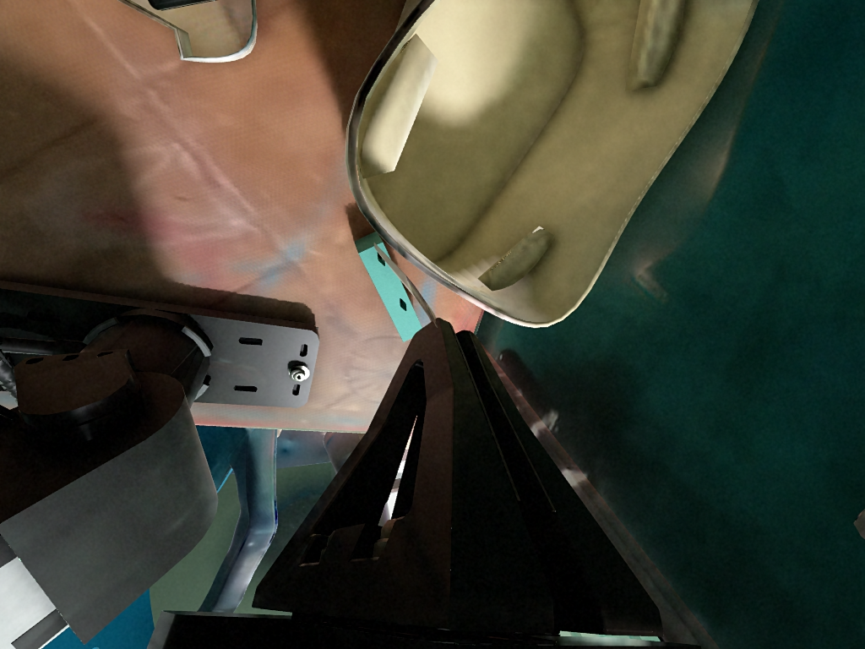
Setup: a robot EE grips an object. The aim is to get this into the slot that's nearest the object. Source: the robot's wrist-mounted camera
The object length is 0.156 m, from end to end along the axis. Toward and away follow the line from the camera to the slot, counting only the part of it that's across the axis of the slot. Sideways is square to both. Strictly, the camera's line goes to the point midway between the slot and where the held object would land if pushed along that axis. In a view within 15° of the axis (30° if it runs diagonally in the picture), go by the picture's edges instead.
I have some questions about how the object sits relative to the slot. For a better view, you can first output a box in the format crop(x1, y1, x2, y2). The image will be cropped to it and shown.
crop(330, 200, 430, 300)
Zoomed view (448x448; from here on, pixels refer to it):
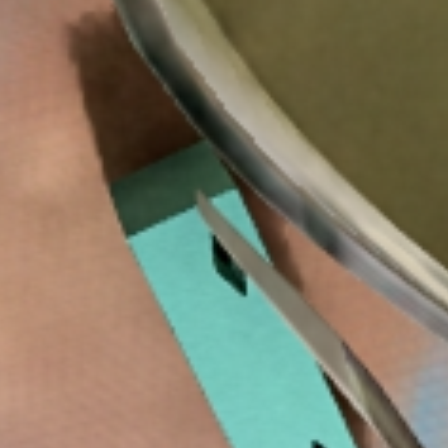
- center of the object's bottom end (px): (205, 210)
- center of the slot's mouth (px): (228, 262)
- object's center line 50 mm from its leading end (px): (267, 291)
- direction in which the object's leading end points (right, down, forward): [-0.28, -0.37, 0.89]
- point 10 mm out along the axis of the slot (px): (239, 282)
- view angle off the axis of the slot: 18°
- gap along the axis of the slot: 4.1 mm
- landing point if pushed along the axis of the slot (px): (201, 202)
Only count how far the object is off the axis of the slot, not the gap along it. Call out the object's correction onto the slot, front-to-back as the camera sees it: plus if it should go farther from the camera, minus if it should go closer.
+9.7 mm
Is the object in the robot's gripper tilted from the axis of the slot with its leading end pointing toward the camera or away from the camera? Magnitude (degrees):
away, 4°
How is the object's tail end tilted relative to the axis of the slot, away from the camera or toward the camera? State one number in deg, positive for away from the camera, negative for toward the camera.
-4
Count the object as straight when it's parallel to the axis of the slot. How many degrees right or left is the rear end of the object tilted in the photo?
2° right.
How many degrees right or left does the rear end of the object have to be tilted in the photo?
2° left.
